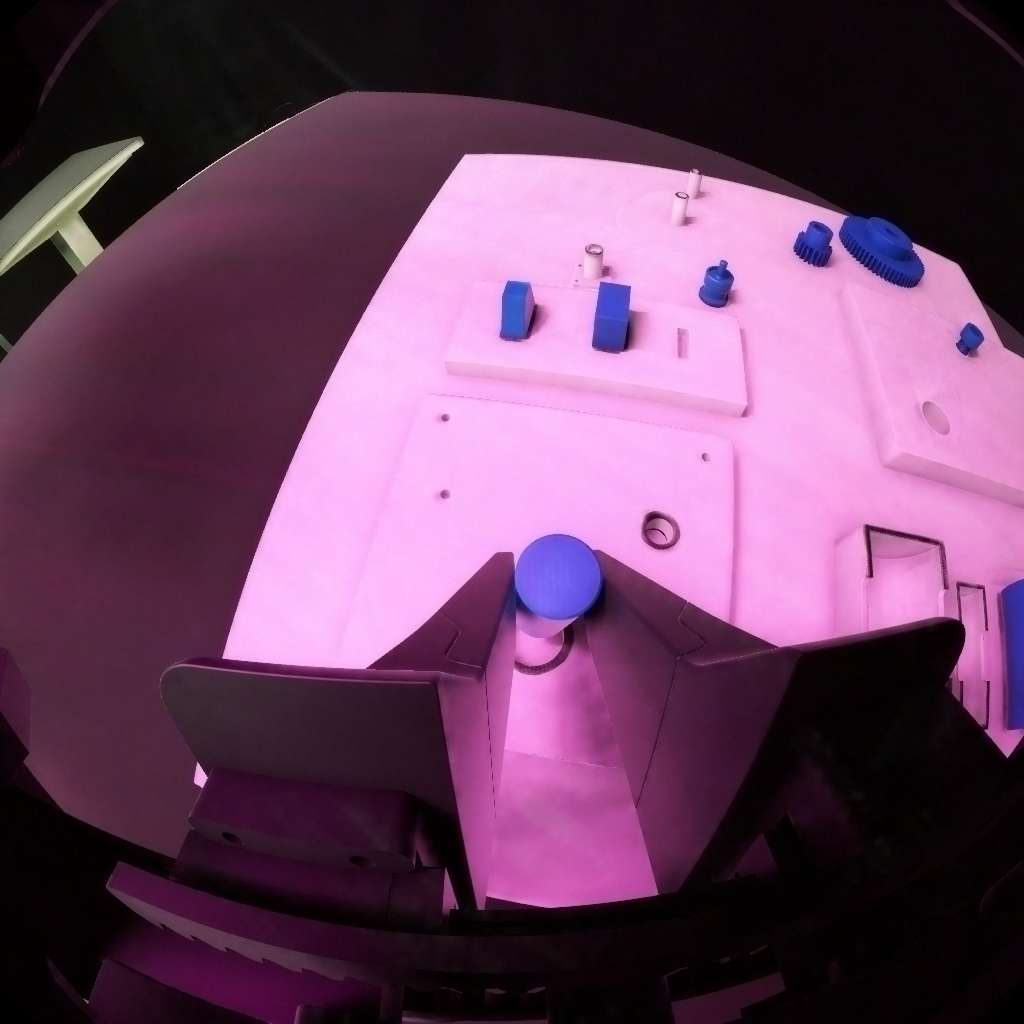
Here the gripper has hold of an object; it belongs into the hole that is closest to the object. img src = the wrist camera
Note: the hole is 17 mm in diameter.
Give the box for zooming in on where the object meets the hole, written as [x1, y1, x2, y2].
[480, 510, 680, 710]
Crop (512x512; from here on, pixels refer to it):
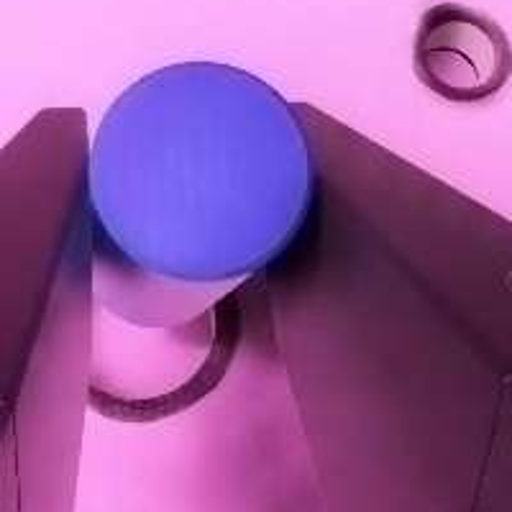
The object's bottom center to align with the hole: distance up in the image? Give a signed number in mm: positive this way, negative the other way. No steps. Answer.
-7.0
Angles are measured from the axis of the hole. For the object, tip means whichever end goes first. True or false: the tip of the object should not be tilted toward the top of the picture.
True
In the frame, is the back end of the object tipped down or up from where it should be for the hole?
down
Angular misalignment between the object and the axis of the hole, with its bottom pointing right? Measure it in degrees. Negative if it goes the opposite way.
-4.2
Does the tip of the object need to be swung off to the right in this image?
Yes.
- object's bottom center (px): (155, 255)
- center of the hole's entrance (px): (137, 321)
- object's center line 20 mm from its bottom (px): (170, 229)
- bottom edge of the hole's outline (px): (138, 399)
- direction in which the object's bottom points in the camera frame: [-0.01, 0.32, 0.95]
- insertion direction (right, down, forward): [0.06, 0.41, 0.91]
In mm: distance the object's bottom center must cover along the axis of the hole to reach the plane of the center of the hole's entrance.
Unclear when looking along the axis: probably 0 to 11 mm. A look from the side would help.
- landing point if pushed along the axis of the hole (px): (155, 259)
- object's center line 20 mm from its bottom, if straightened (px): (154, 210)
